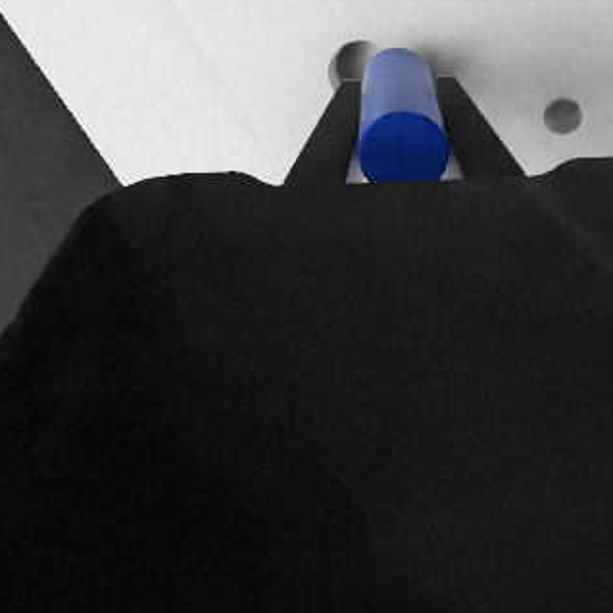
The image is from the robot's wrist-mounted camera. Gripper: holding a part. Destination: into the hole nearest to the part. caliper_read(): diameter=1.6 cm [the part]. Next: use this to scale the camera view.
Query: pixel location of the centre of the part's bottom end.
(396, 79)

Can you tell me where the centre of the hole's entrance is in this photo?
(363, 75)

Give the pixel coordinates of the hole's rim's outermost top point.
(362, 40)

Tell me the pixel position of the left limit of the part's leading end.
(363, 80)

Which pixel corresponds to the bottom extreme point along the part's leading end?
(397, 111)

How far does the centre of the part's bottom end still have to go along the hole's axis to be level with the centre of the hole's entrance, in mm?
4.7 mm

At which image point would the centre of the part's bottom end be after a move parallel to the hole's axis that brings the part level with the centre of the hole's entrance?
(399, 74)

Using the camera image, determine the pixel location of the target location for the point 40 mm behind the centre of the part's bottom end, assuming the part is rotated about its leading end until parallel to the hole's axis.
(365, 136)

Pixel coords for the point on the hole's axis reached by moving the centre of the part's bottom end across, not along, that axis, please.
(359, 80)

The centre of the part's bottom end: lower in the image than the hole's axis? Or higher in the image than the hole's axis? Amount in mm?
Higher, 0.4 mm

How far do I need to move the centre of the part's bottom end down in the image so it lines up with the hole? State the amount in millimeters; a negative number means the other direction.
0.4

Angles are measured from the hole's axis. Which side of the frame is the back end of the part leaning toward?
Right

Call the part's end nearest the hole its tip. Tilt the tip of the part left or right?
Right
